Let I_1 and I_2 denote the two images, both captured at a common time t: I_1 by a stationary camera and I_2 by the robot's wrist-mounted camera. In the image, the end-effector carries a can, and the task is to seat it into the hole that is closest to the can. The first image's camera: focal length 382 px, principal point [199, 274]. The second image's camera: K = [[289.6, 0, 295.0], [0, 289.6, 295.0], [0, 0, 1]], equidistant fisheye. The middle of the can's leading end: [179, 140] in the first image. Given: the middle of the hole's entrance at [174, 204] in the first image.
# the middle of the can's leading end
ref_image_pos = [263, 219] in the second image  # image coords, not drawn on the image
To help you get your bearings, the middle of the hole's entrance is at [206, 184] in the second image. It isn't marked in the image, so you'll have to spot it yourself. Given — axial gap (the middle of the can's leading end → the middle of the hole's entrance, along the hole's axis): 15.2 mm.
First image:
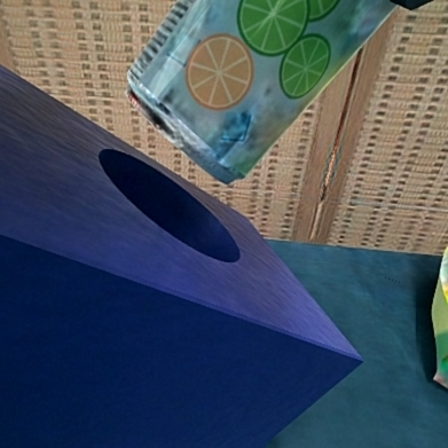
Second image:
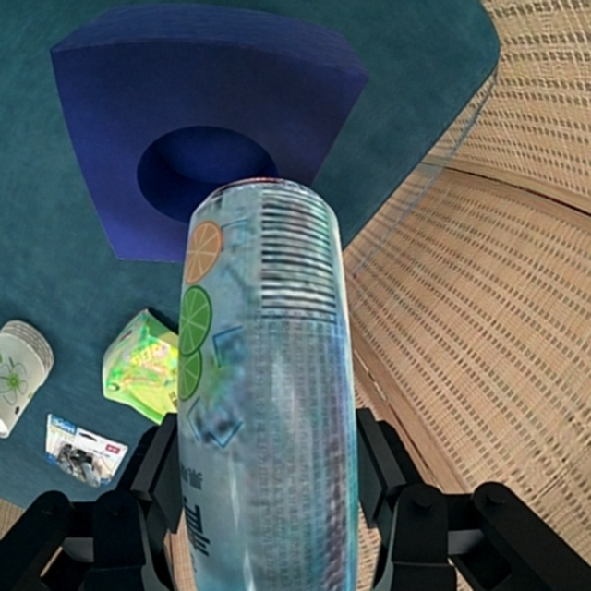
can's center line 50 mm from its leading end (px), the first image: [273, 20]
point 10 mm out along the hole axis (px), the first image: [192, 180]
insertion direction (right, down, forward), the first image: [-0.61, 0.71, 0.35]
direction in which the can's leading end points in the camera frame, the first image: [-0.65, 0.69, 0.31]
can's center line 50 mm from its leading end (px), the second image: [264, 351]
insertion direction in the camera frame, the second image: [-0.06, -0.92, 0.38]
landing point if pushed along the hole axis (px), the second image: [263, 191]
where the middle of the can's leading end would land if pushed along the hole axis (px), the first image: [156, 173]
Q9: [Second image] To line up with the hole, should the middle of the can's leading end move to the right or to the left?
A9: left
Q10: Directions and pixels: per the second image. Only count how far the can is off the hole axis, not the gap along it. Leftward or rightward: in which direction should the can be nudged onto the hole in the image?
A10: Leftward
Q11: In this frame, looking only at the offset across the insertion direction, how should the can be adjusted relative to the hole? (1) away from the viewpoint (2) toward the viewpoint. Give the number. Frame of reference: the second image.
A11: 2
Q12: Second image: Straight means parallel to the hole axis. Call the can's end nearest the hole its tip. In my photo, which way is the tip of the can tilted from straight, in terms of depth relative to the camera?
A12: Toward the camera
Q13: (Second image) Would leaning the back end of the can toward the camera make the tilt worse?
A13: No
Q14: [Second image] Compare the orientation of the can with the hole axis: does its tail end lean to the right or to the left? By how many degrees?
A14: left, 0.1°
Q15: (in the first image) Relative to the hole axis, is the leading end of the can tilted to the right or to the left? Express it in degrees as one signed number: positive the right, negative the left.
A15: -3.0
